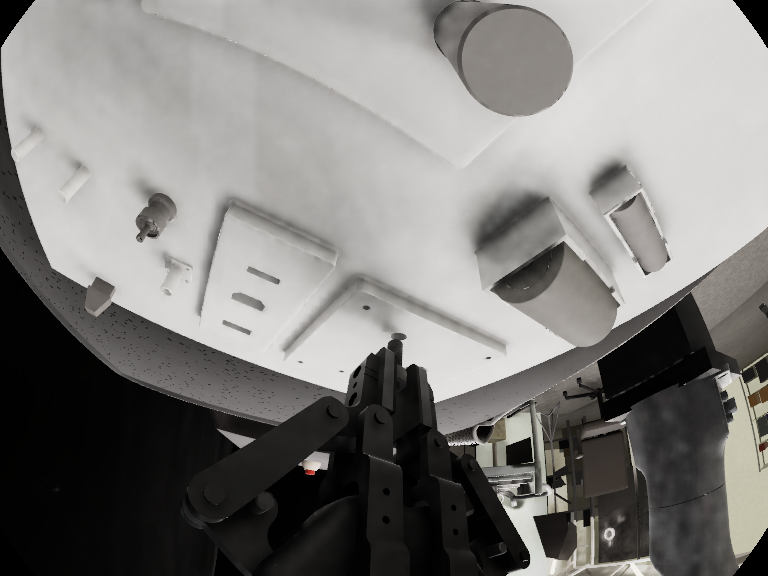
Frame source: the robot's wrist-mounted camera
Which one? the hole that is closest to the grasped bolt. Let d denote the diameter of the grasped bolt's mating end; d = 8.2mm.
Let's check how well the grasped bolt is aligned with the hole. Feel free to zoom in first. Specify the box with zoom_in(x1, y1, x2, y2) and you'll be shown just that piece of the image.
zoom_in(350, 280, 450, 380)
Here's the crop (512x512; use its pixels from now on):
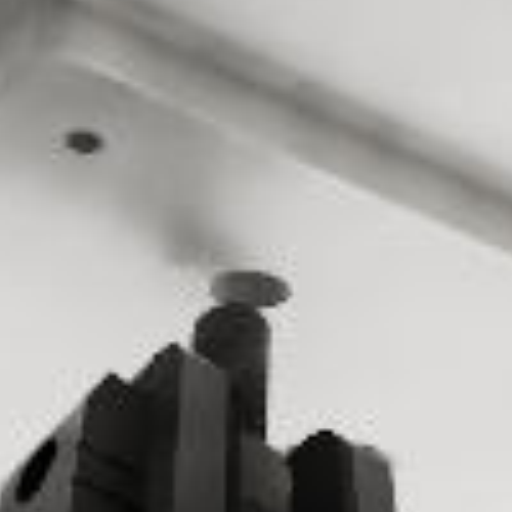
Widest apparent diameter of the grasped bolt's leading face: 79 px
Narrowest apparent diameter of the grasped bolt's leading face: 57 px
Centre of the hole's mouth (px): (248, 291)
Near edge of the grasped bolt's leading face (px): (233, 300)
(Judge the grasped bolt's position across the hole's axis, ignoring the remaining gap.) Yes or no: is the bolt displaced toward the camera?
Yes
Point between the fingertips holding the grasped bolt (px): (218, 507)
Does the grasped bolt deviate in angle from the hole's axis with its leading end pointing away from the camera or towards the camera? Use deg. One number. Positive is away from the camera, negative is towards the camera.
19.8
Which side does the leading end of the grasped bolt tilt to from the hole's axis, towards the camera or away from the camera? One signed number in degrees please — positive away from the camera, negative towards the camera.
19.8
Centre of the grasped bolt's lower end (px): (231, 329)
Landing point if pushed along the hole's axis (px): (234, 278)
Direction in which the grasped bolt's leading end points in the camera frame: [0.07, -0.54, 0.84]
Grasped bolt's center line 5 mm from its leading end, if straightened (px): (229, 372)
